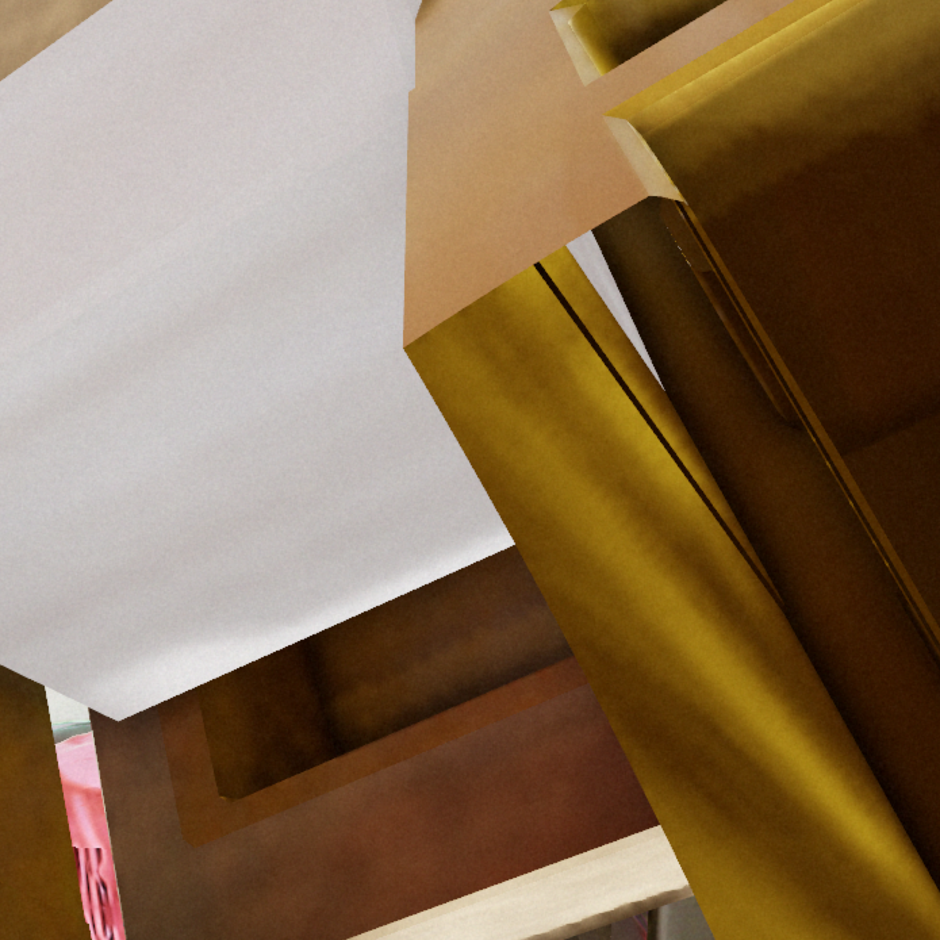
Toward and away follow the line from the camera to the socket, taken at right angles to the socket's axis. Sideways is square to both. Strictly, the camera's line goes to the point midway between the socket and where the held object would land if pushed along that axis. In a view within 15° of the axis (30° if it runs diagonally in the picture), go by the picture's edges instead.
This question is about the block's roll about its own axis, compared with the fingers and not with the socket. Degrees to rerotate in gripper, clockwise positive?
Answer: -1.6°
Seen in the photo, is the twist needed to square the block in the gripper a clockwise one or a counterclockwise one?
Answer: It's a counterclockwise twist.
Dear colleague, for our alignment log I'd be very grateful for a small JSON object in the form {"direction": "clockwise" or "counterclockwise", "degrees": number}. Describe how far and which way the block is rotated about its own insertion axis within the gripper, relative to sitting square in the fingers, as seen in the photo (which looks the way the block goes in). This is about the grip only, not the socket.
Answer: {"direction": "clockwise", "degrees": 1.6}
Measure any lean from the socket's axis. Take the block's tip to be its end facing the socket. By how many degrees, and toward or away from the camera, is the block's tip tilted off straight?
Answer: 7.5 degrees, toward the camera.
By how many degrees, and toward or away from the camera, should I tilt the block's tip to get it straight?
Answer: 7.5 degrees, away from the camera.
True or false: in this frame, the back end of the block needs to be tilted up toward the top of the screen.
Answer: False
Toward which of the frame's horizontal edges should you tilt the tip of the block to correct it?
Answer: Toward the top edge
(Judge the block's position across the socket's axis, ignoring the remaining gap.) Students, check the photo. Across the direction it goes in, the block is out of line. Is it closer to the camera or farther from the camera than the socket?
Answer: Farther
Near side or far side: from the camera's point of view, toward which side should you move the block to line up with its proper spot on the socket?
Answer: Near side
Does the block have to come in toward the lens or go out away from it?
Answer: in
